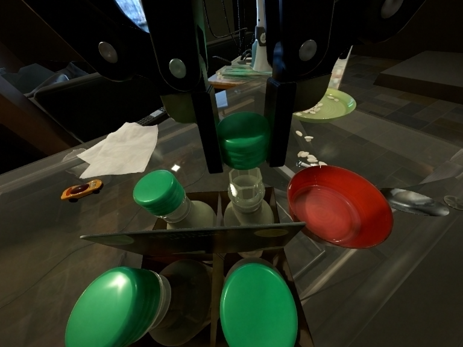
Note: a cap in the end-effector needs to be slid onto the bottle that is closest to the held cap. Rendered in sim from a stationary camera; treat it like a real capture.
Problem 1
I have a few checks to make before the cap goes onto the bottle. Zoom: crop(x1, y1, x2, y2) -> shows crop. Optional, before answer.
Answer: crop(200, 100, 300, 200)
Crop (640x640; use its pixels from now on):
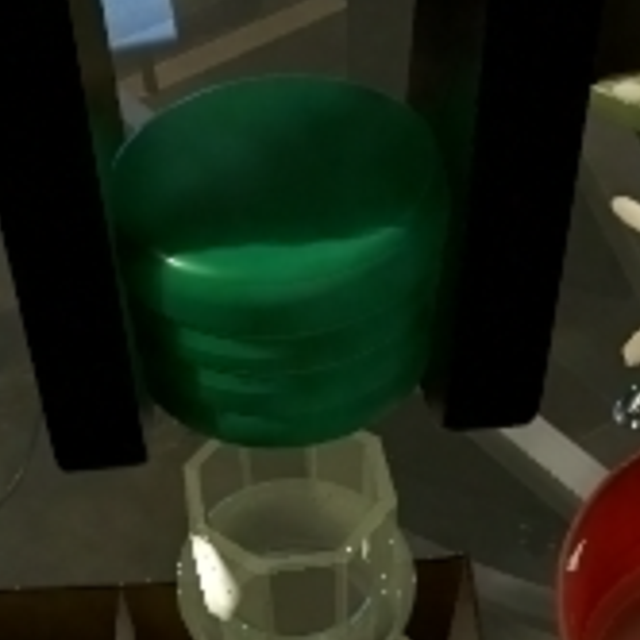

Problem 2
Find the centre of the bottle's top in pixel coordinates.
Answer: (286, 483)

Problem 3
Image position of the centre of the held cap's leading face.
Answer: (281, 338)

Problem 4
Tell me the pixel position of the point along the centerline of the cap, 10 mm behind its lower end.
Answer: (276, 246)

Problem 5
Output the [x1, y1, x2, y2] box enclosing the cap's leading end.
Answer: [135, 241, 433, 456]

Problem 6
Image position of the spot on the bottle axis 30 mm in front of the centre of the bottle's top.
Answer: (265, 212)

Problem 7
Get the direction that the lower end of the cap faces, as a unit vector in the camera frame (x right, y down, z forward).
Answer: [0.11, 0.59, 0.80]

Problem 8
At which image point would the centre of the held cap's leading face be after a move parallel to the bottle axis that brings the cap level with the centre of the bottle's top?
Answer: (288, 435)

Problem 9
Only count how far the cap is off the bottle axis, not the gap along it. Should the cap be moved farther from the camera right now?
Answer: No

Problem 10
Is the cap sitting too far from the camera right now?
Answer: Yes

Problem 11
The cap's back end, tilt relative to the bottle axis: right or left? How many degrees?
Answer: 1° right

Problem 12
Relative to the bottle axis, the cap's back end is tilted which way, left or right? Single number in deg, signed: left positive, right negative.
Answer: -1

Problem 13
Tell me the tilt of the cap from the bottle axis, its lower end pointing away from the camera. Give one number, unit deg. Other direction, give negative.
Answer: 2
